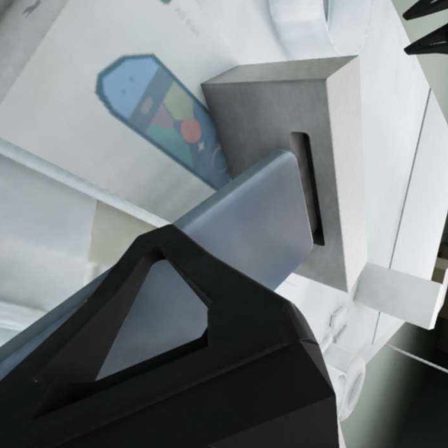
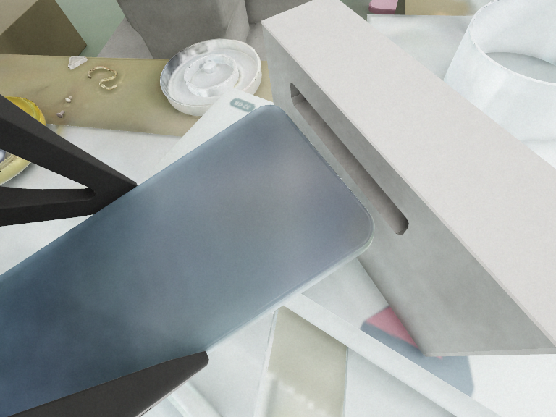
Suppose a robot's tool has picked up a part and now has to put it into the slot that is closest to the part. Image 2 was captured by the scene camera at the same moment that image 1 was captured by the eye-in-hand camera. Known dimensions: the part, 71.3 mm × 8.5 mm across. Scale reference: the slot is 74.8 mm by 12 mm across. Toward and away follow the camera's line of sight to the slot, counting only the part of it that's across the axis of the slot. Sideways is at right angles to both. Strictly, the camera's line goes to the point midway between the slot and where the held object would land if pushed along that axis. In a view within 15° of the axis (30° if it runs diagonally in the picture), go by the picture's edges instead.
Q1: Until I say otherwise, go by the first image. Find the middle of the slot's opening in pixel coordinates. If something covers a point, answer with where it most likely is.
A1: [308, 195]

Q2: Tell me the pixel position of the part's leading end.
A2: [301, 201]

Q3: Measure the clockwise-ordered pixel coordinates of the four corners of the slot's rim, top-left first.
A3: [287, 131], [308, 132], [325, 247], [308, 242]

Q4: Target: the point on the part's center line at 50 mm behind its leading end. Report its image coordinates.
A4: [234, 260]

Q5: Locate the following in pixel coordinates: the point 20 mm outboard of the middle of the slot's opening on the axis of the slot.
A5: [289, 216]

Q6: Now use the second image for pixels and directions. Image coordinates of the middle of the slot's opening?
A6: [338, 150]

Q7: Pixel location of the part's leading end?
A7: [322, 158]

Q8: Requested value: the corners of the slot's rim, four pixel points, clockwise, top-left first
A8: [289, 79], [411, 223], [399, 238], [291, 102]

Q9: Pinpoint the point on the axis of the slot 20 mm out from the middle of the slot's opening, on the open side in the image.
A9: [291, 173]

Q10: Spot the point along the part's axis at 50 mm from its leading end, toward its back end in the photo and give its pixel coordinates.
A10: [208, 233]

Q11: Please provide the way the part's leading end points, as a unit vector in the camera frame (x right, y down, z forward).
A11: [0.84, -0.55, 0.00]

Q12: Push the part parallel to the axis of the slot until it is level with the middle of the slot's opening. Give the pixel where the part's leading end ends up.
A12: [338, 151]

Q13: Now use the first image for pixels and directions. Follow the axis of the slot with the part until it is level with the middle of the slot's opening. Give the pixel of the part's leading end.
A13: [307, 195]

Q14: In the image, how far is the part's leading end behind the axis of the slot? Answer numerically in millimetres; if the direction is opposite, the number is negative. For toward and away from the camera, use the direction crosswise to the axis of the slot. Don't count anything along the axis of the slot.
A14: 0.3

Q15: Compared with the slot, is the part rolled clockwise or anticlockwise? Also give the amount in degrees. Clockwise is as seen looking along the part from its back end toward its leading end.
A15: Clockwise, 1°

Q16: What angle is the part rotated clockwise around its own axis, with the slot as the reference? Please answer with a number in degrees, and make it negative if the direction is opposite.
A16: 1

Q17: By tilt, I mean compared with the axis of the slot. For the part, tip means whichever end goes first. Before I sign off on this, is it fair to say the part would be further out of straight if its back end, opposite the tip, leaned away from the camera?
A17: Yes

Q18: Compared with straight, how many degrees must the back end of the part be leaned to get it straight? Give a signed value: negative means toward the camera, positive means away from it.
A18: -8°

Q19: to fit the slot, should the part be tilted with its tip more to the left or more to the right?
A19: left

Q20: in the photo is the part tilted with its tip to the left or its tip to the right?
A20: right
